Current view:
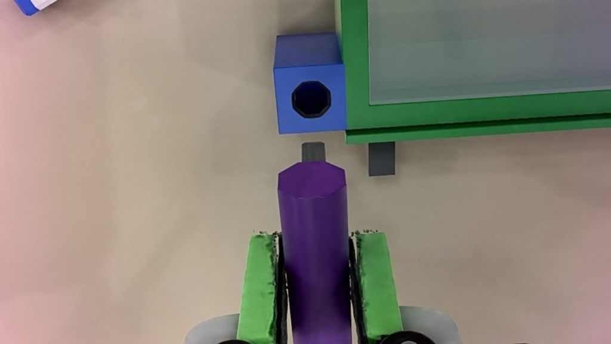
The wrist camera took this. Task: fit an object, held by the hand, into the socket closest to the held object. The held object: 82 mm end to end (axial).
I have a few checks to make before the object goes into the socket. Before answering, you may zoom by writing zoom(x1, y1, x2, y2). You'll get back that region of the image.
zoom(220, 70, 400, 250)
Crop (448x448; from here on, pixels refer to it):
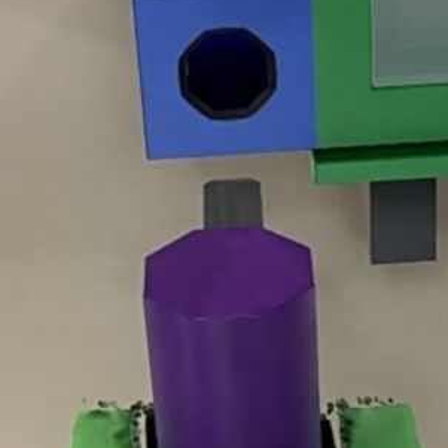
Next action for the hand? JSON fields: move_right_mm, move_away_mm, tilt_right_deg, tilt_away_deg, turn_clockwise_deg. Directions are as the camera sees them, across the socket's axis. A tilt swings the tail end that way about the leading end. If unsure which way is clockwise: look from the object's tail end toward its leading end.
{"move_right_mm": 0.4, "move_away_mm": -5.3, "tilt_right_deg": 0, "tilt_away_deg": -4, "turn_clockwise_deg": 0}
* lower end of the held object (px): [232, 197]
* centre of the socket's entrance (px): [227, 74]
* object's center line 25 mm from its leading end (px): [236, 293]
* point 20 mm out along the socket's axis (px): [230, 122]
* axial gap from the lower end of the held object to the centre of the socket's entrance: 34.9 mm
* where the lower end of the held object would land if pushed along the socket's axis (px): [226, 106]
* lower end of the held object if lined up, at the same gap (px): [233, 162]
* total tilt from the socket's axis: 4 degrees
